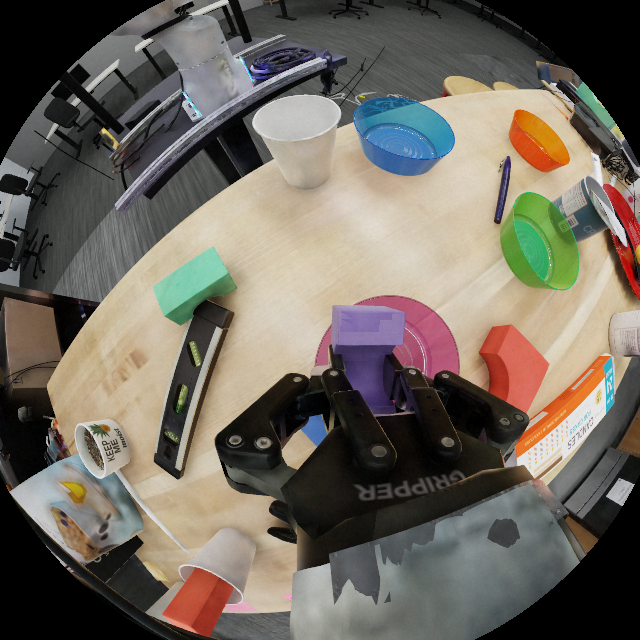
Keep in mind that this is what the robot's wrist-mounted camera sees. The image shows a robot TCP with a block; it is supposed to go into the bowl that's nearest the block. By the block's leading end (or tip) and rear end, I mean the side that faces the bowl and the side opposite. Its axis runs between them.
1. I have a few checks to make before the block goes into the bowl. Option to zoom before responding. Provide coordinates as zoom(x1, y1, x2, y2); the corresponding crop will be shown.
zoom(140, 100, 530, 490)
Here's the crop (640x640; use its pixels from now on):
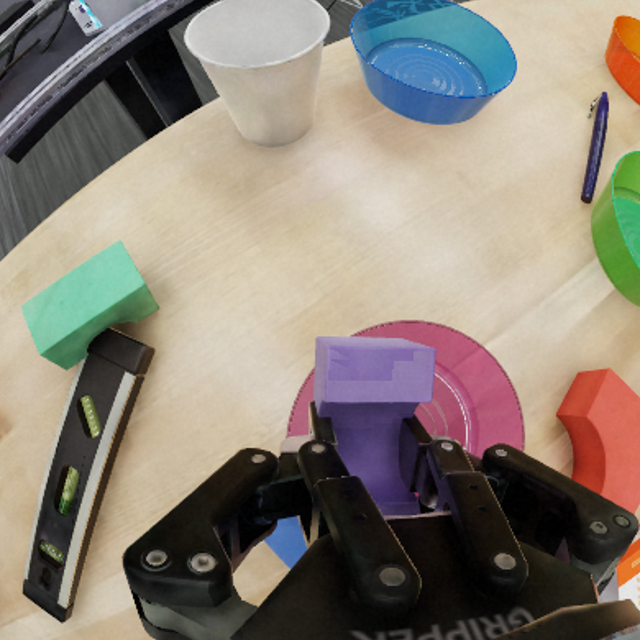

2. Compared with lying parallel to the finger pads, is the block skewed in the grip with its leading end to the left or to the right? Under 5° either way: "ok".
ok

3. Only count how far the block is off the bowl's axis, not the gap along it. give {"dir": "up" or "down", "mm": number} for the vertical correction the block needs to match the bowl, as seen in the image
{"dir": "down", "mm": 11.6}

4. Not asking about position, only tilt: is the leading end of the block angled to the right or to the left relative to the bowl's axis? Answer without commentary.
left

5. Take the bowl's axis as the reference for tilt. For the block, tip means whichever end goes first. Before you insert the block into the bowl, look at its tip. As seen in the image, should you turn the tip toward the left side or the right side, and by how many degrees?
The right side, 7.5 degrees

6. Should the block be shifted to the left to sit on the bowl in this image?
No

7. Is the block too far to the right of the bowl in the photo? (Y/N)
N

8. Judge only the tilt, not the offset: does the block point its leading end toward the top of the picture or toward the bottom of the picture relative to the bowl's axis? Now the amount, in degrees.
13.5° up

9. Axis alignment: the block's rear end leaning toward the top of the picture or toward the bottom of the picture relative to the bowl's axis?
down

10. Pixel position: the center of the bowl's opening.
(412, 445)

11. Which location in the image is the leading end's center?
(355, 423)

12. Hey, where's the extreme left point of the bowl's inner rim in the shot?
(288, 446)

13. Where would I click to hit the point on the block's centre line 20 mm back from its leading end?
(365, 438)

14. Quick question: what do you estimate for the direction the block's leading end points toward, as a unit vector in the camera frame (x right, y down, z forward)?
[-0.05, -0.14, 0.99]

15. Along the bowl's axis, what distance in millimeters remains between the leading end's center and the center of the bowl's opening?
Hard to tell from nearly end-on: about 0 to 19 mm. A side view would help.

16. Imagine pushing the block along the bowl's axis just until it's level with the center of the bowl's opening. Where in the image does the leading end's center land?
(353, 422)

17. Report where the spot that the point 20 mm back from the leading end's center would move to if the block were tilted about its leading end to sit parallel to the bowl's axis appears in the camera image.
(358, 427)
